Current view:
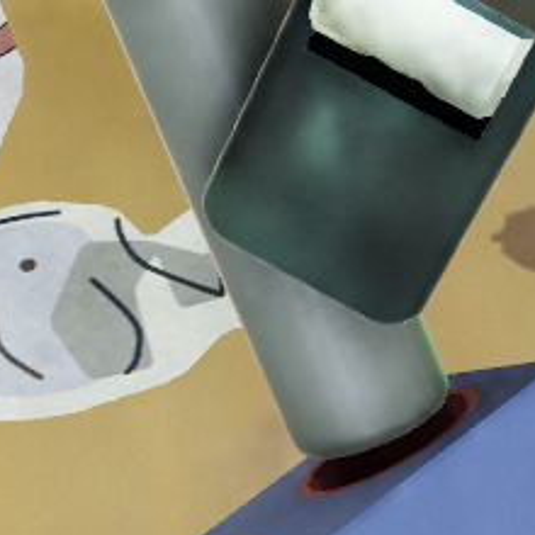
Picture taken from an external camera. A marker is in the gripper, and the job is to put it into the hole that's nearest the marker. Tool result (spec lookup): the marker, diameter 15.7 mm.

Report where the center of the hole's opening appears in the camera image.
(388, 441)
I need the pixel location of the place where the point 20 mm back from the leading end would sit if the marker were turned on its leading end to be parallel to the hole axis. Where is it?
(273, 246)
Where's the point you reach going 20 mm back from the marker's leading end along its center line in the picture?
(296, 236)
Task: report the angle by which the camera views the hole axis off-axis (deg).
76
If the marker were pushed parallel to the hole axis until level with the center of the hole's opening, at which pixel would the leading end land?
(385, 443)
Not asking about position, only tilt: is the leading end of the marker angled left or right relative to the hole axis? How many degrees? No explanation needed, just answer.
7 degrees left
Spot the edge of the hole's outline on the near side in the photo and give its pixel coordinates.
(399, 462)
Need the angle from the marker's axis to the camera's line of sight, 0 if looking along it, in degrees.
75
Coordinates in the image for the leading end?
(376, 427)
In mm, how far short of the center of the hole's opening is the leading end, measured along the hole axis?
2 mm
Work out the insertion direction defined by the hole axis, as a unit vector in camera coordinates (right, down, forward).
[0.49, 0.84, 0.22]
